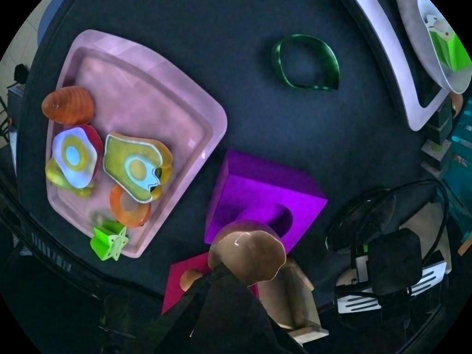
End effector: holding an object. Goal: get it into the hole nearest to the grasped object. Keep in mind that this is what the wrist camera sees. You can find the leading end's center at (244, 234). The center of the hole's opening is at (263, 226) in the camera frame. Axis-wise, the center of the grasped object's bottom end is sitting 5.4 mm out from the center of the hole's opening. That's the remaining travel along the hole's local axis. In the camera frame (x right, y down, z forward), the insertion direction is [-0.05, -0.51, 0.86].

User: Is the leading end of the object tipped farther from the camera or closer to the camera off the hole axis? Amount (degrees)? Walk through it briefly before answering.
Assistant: If it were straight, the object would be seen about 49° from end-on
It's seen about 35° from end-on
Its rear end leans 49 - 35 = 14° closer to the camera, so its leading end points farther from the camera
Answer: Farther, 14°
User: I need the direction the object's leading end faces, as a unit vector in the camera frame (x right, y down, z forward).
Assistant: [-0.01, -0.29, 0.96]
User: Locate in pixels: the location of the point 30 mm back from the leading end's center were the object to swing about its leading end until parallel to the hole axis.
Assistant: (249, 270)
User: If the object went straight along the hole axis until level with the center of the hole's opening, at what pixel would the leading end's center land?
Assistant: (244, 228)
